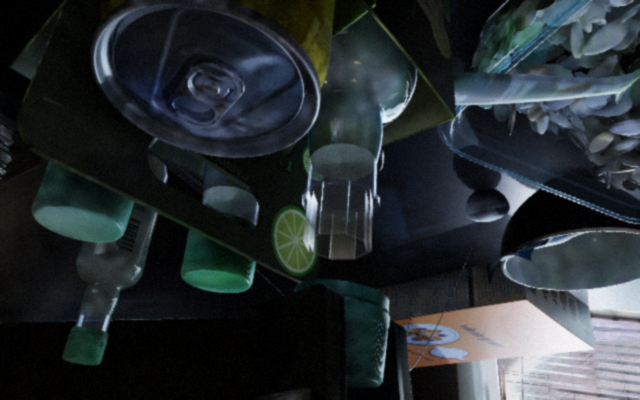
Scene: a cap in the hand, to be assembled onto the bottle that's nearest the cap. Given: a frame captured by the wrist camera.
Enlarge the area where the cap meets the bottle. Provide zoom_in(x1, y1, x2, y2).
zoom_in(220, 130, 430, 340)
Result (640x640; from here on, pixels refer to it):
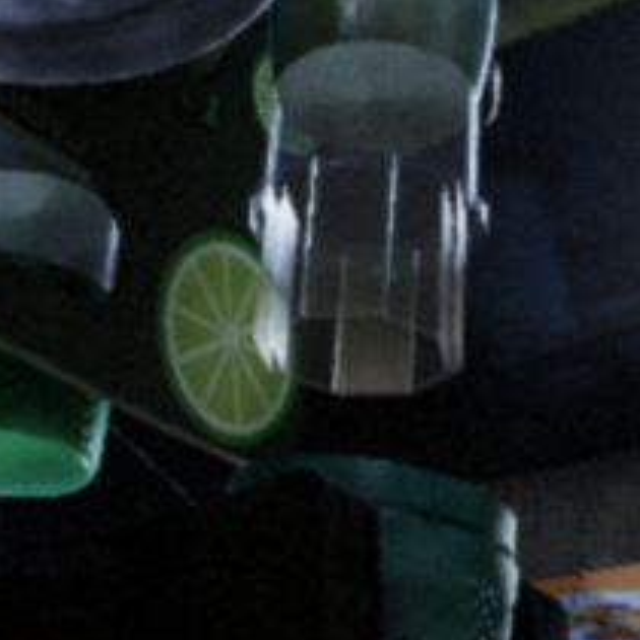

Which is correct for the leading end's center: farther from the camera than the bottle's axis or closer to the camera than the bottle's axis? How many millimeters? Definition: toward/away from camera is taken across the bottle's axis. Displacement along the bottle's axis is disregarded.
10 mm closer

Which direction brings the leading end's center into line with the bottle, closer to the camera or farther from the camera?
Farther

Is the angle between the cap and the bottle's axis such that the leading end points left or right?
Right

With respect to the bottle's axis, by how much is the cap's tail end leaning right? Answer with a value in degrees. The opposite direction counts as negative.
-4

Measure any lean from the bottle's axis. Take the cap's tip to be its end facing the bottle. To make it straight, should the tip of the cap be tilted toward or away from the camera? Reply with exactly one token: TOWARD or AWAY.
AWAY
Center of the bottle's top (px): (358, 355)
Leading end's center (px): (370, 504)
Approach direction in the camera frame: [0.08, -0.87, 0.49]
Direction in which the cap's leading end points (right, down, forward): [0.15, -0.88, 0.46]
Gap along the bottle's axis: 18 mm
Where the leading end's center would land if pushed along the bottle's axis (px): (382, 312)
